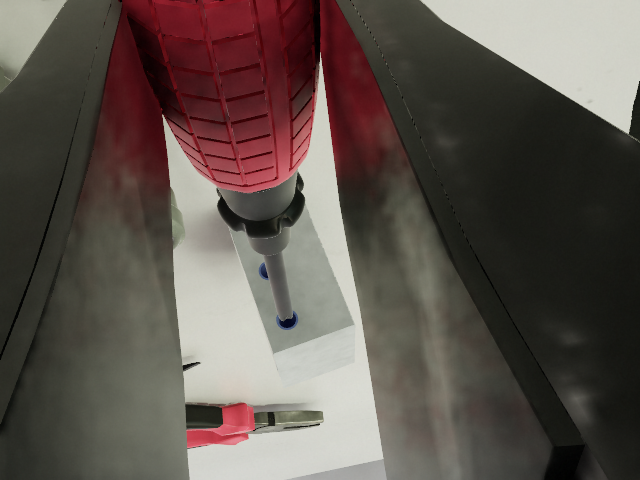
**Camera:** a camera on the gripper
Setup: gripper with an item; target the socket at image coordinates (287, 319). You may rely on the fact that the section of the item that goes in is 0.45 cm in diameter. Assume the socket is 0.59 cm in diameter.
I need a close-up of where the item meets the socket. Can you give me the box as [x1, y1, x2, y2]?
[230, 280, 370, 420]
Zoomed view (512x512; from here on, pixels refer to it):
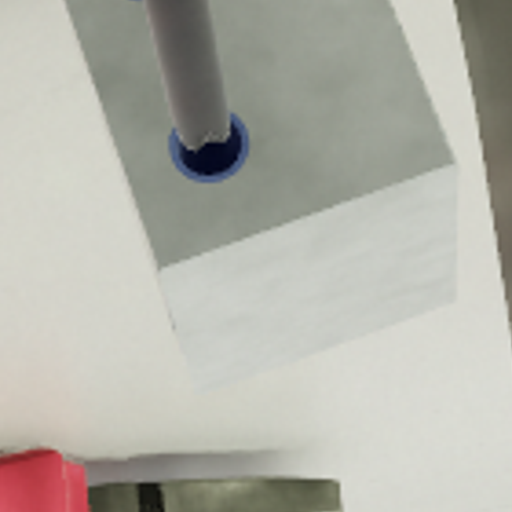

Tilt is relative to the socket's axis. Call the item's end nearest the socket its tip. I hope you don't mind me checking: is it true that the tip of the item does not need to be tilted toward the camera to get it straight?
No

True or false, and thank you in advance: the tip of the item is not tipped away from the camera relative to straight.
False

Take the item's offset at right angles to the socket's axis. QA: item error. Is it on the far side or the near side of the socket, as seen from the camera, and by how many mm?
Near side, 9.6 mm

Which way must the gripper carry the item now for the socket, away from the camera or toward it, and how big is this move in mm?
Away from the camera, 9.6 mm.
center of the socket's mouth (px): [209, 144]
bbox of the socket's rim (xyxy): [176, 113, 241, 175]
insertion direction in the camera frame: [0.04, 0.44, 0.90]
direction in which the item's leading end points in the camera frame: [0.01, 0.35, 0.94]
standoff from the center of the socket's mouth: 27.7 mm
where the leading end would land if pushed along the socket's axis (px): [228, 244]
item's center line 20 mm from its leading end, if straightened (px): [183, 39]
